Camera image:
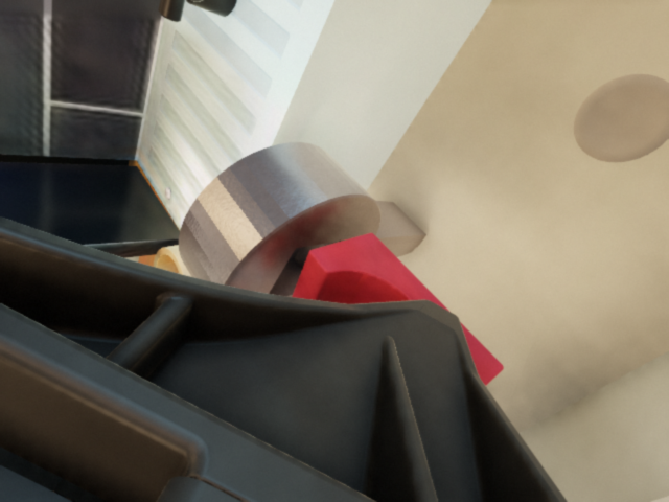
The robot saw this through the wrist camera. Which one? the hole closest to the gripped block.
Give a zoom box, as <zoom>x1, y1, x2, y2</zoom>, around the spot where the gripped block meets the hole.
<zoom>230, 170, 440, 380</zoom>
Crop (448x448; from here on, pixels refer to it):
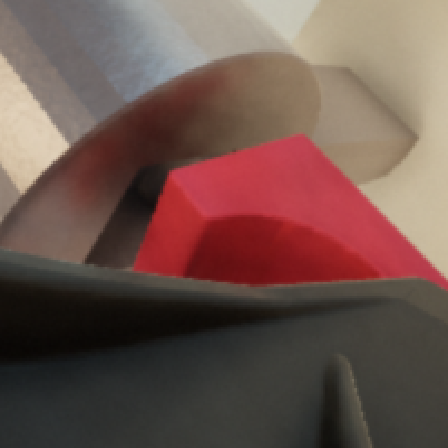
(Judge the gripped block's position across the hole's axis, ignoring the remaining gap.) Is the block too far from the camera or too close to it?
Too close to the camera, by 9.1 mm.
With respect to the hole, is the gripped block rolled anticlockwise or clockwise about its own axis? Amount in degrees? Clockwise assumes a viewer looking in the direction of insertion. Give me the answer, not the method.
11° anticlockwise
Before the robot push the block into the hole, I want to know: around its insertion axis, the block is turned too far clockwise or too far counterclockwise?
Too far counterclockwise
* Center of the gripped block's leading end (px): [212, 210]
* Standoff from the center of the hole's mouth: 8.8 mm
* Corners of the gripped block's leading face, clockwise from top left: [166, 169], [304, 129], [245, 242], [120, 291]
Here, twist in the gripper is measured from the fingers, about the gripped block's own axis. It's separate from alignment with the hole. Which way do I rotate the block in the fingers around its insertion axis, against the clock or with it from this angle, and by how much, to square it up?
With the clock, 9°
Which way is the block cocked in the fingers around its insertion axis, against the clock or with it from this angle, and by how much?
Against the clock, 9°
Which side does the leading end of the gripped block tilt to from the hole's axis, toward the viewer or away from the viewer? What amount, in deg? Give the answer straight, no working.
4° away
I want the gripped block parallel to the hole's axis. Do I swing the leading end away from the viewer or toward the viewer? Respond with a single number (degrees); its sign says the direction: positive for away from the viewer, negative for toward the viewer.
-4
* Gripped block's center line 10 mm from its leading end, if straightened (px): [247, 254]
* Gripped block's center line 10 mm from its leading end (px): [246, 253]
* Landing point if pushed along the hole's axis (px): [182, 174]
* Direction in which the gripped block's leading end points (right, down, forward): [-0.58, -0.68, 0.45]
